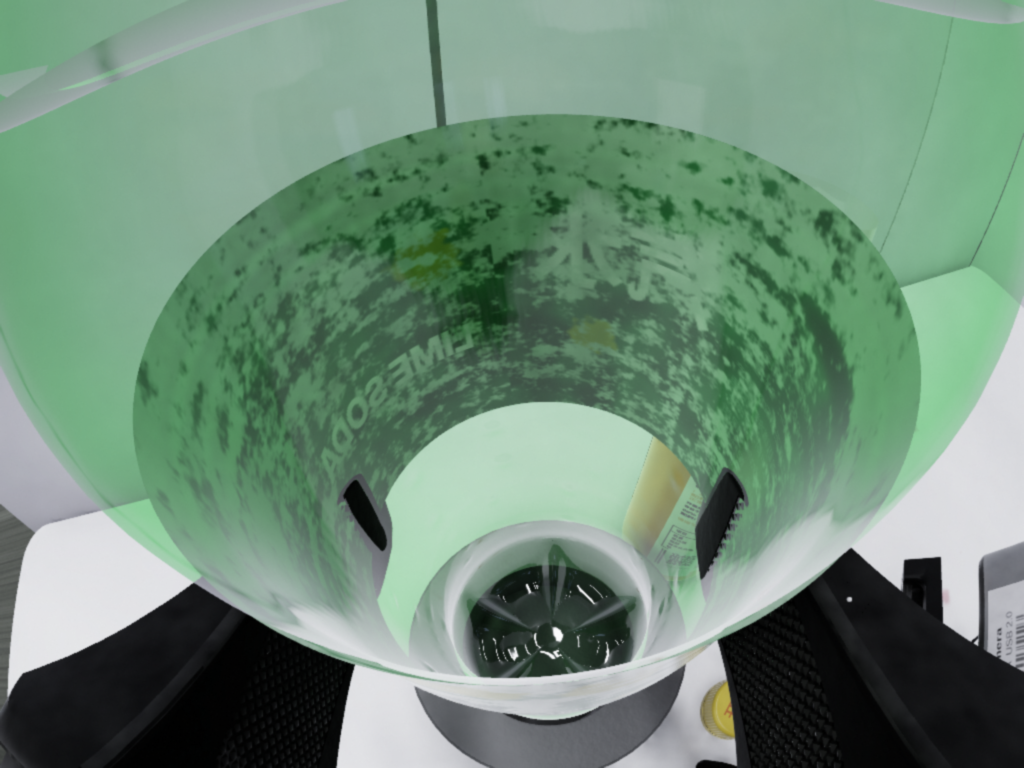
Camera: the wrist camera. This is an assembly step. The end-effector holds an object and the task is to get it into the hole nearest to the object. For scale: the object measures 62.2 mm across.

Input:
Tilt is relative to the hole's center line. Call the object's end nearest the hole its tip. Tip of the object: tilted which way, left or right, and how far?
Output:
3° to the right

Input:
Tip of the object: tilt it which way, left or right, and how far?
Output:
3° to the left

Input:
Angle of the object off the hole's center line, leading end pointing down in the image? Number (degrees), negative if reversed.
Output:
-1

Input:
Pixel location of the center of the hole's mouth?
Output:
(549, 642)

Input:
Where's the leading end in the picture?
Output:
(550, 639)

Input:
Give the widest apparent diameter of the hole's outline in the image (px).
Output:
172 px

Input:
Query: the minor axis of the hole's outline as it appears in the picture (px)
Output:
159 px

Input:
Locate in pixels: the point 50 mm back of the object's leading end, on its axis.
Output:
(548, 607)

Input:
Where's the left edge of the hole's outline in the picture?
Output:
(462, 642)

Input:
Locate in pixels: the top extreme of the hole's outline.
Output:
(546, 565)

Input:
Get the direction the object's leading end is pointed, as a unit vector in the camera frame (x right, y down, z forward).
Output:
[0.09, 0.67, 0.74]

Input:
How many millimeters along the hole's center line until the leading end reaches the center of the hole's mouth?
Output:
Unclear when looking along the axis: roughly 0 to 14 mm. A side view would settle it.

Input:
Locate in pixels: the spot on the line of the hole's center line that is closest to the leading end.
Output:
(549, 640)

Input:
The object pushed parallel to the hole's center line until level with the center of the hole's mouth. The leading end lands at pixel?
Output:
(550, 641)

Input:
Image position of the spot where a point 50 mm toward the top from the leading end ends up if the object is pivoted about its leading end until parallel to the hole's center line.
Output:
(558, 603)
